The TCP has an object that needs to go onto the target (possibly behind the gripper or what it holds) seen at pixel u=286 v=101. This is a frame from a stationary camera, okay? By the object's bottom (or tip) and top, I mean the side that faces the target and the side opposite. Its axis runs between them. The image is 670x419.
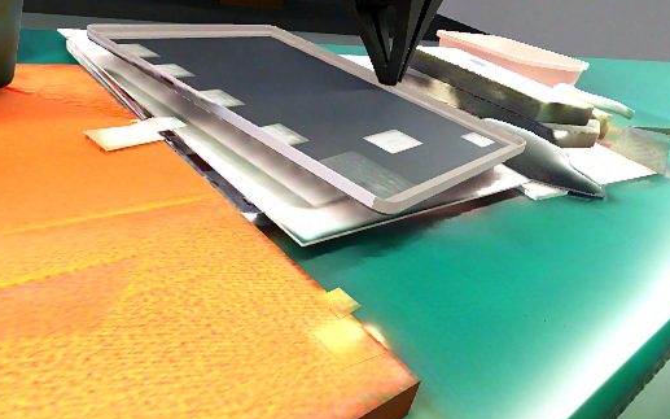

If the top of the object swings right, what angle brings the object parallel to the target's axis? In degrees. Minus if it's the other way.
0

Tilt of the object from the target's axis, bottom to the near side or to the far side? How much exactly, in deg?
far side, 1°

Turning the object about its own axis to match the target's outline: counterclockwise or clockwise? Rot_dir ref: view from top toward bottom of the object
clockwise

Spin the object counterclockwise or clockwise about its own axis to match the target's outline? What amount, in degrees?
clockwise, 9°

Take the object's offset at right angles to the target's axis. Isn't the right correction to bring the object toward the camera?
No

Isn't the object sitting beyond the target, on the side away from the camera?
No

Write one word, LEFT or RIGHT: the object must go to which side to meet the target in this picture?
LEFT

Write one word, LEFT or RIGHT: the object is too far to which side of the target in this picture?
RIGHT
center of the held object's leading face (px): [308, 96]
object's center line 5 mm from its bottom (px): [309, 89]
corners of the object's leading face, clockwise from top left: [82, 37], [270, 34], [525, 152], [385, 221]
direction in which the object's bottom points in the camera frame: [-0.24, 0.86, 0.44]
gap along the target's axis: 1.6 cm
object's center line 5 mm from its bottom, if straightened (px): [309, 89]
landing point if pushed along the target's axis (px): [303, 117]
